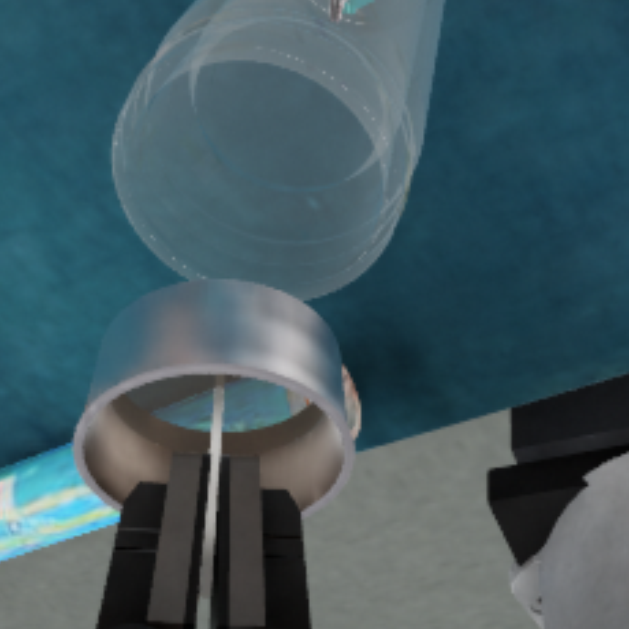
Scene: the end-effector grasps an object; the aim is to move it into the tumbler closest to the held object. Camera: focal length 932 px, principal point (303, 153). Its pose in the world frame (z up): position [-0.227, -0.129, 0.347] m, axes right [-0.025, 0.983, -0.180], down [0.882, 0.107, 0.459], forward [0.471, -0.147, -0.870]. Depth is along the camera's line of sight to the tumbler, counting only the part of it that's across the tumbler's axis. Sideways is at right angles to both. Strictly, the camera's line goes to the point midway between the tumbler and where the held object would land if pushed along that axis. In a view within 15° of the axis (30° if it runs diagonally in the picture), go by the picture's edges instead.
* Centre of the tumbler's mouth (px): (252, 184)
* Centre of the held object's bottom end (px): (221, 364)
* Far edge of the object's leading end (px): (187, 434)
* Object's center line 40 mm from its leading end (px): (208, 555)
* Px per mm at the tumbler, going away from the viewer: 4.1
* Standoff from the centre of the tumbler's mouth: 23.8 mm
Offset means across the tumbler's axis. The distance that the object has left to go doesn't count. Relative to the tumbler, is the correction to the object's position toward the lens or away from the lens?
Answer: Toward the lens
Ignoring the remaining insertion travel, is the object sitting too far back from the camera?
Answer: Yes.
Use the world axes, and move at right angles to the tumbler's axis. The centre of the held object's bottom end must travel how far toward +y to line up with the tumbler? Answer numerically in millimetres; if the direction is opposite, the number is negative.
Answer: 0.8
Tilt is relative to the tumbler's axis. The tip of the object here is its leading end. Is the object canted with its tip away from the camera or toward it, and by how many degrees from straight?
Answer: Tip toward the camera, 5°
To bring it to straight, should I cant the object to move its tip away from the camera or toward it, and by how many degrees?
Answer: Tip away from the camera, 5°
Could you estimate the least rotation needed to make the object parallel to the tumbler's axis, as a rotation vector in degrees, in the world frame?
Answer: [12, -9, 0]
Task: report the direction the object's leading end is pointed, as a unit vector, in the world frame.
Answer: [-0.15, -0.20, -0.97]
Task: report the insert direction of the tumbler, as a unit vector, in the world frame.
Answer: [0.00, 0.00, -1.00]
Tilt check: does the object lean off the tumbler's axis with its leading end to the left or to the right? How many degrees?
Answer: Left, 14°
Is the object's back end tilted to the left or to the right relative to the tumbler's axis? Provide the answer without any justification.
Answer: Right
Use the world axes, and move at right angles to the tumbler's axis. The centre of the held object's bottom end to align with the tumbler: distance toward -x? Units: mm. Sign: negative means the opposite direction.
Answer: 27.9
